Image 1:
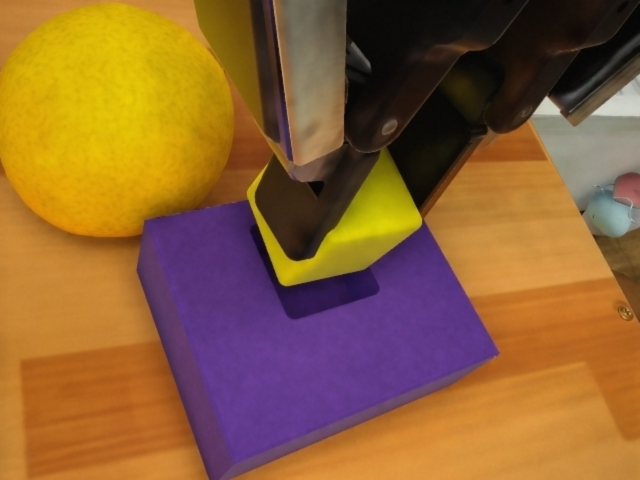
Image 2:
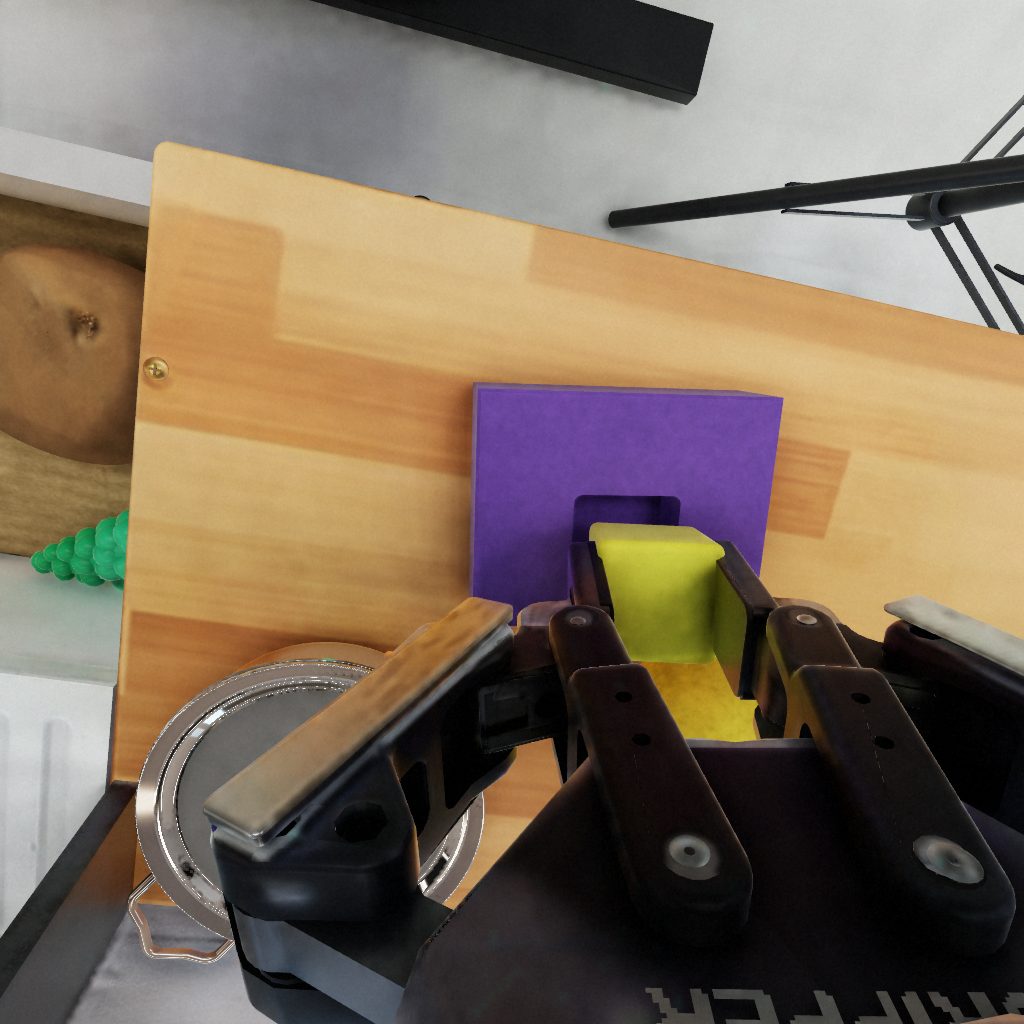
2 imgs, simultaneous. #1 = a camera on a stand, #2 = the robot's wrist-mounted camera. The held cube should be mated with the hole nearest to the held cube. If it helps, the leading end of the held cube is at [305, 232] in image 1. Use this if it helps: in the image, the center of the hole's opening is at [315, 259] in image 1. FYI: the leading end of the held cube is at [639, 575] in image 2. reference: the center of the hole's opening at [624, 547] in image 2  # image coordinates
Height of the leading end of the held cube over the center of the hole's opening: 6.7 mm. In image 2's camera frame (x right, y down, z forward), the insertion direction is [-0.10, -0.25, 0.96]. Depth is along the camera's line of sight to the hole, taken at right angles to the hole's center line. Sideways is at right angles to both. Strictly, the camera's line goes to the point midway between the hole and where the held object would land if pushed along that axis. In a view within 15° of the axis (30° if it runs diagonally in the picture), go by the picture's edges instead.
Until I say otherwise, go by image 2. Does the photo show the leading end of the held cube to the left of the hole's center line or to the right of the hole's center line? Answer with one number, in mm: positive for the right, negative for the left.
+2.7

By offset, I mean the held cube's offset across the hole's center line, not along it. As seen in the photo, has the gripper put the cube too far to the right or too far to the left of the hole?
It has put it too far to the right.

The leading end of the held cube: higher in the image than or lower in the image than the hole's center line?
lower

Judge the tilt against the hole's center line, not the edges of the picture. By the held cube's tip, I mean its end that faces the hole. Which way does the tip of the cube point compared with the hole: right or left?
Right

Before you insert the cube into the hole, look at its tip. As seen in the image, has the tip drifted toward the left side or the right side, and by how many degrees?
The right side, 8 degrees

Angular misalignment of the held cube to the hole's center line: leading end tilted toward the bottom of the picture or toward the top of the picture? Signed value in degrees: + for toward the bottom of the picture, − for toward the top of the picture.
+7
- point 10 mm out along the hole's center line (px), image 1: [327, 241]
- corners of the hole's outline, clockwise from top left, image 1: [247, 225], [338, 206], [382, 292], [289, 321]
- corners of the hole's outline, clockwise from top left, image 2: [574, 494], [681, 496], [671, 597], [568, 598]
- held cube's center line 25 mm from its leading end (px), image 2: [655, 599]
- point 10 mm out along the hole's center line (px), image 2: [634, 559]
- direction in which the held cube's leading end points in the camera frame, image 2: [0.03, -0.14, 0.99]
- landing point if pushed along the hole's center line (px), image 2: [632, 567]
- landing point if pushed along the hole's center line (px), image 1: [298, 244]
